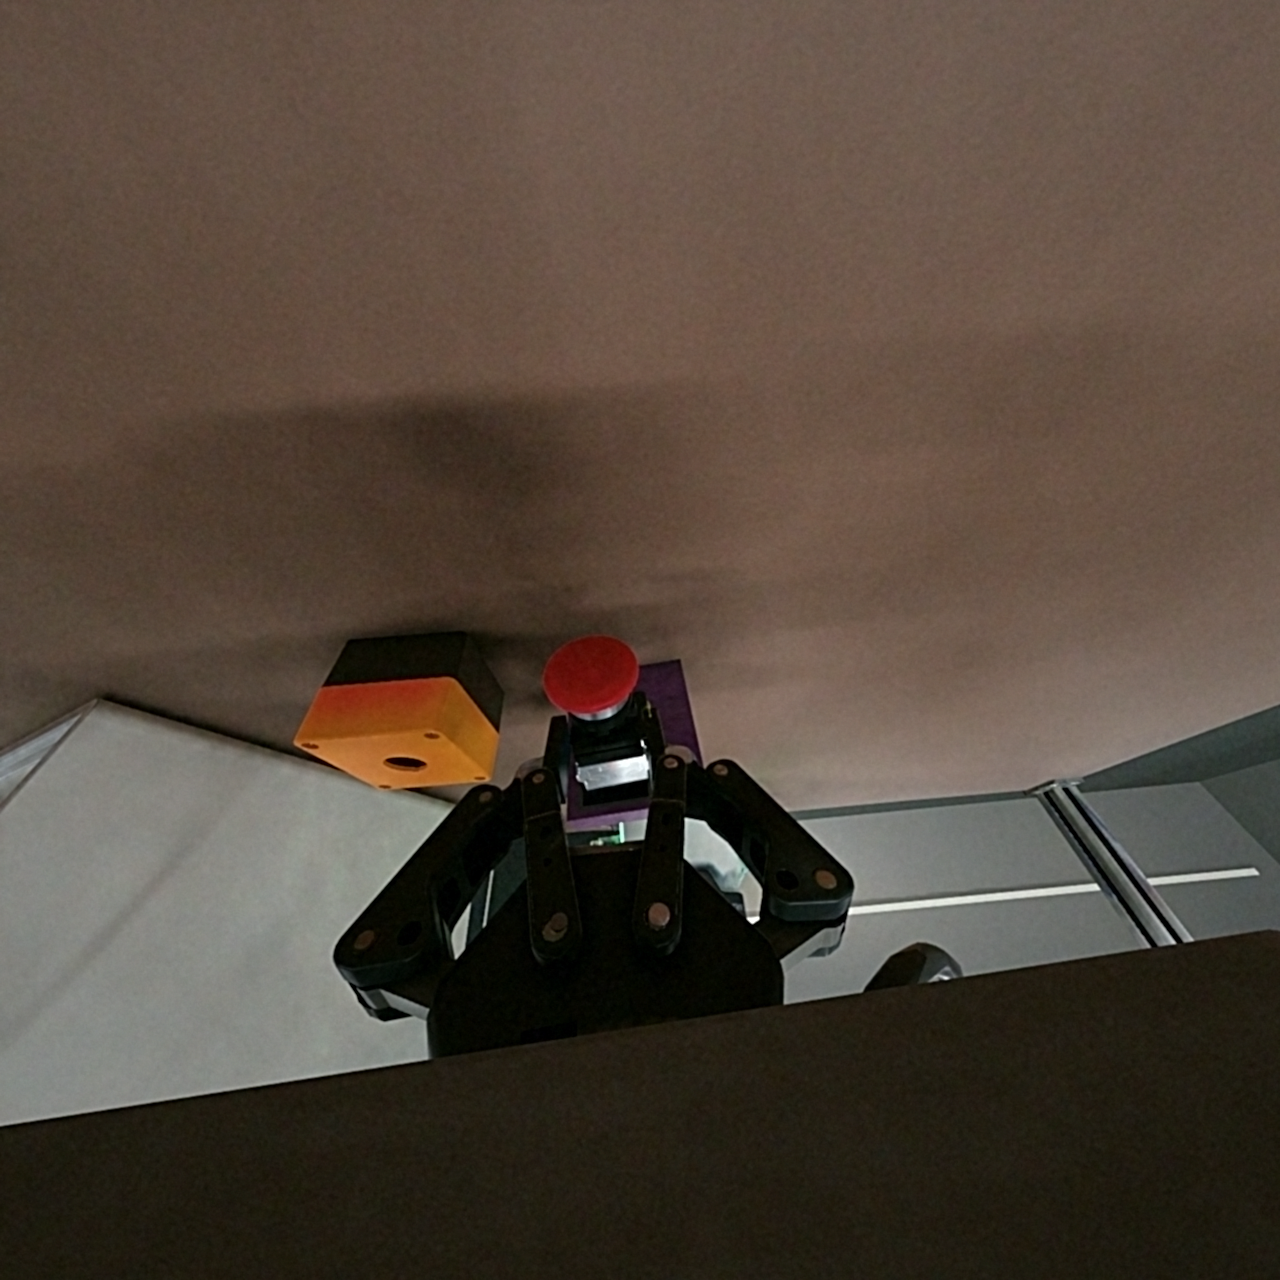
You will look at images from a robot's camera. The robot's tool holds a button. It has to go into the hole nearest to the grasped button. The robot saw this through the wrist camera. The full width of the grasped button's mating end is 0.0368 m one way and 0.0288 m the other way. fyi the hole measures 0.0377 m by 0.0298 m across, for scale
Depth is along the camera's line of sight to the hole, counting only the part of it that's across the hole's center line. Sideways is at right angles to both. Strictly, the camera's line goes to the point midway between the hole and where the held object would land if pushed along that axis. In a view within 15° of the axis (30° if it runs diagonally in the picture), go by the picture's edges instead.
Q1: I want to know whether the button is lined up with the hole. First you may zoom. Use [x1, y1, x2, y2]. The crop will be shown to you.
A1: [510, 640, 720, 850]
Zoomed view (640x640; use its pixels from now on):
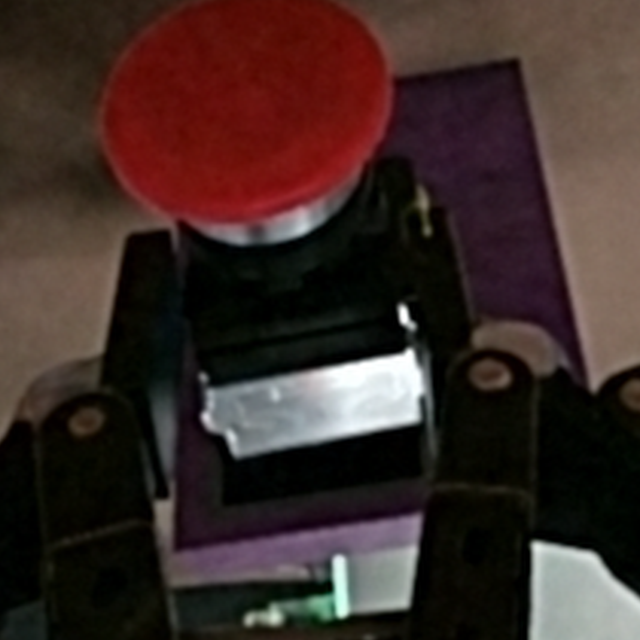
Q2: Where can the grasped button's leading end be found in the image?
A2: (321, 368)
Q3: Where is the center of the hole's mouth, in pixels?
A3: (316, 410)
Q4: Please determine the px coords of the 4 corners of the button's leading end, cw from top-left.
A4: (228, 314), (396, 283), (422, 428), (237, 463)
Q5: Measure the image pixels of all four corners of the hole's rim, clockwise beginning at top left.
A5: (219, 351), (404, 321), (423, 475), (222, 507)
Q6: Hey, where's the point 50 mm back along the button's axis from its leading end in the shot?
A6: (277, 204)
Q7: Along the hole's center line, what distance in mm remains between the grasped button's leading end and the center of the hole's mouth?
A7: 19.0 mm
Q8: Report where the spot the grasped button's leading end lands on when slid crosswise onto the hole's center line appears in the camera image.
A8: (296, 376)
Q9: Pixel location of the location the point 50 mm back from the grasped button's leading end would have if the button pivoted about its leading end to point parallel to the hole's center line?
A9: (256, 248)
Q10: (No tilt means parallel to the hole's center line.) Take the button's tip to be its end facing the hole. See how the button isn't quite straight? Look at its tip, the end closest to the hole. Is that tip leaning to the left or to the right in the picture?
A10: Left
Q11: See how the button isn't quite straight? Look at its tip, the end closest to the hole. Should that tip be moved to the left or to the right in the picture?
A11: Right
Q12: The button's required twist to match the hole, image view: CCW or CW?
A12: CW
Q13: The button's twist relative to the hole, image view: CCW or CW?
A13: CCW
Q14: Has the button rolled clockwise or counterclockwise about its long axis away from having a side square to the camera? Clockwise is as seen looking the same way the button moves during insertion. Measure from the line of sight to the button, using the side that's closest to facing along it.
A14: clockwise
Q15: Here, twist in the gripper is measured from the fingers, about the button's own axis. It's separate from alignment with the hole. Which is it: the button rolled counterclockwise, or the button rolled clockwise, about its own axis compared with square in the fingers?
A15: counterclockwise
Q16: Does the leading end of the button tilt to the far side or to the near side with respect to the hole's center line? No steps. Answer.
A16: near side
